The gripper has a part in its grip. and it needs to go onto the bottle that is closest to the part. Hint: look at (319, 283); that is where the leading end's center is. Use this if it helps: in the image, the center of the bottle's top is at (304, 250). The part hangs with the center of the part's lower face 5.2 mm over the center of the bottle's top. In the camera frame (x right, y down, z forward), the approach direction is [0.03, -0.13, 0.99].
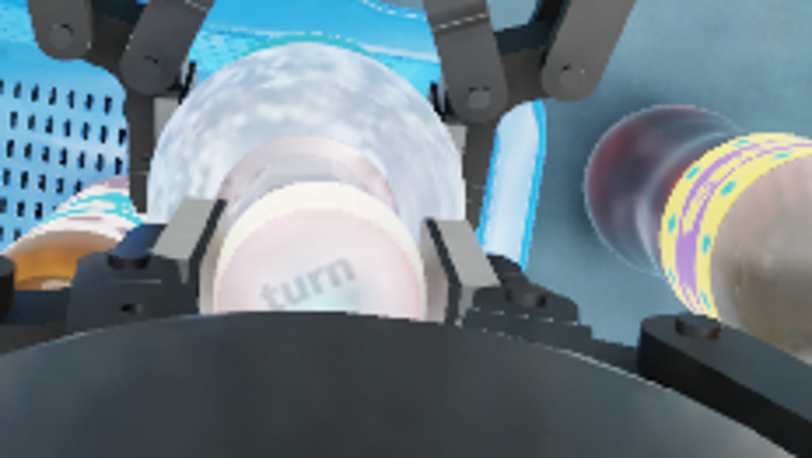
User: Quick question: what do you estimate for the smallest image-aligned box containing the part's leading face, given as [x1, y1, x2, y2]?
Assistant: [216, 181, 422, 383]
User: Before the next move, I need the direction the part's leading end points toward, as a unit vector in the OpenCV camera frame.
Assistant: [0.05, -0.11, 0.99]
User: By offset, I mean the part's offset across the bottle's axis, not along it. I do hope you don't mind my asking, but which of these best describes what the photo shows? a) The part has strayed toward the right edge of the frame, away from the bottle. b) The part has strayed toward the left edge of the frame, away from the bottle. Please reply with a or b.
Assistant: a
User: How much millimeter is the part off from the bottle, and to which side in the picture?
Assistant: 2.2 mm to the right
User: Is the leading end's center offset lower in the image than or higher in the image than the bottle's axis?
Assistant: Lower
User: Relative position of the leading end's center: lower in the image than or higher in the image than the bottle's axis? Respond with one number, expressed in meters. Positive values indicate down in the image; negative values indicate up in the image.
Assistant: 0.0040
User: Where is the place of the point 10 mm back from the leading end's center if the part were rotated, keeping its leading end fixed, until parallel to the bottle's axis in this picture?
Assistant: (319, 300)
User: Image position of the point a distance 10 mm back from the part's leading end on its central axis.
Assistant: (318, 298)
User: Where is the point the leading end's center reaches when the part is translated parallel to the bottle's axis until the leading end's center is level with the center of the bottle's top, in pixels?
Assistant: (318, 275)
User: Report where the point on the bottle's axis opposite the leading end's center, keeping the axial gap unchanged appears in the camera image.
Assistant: (304, 257)
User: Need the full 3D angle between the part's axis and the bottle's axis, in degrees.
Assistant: 1
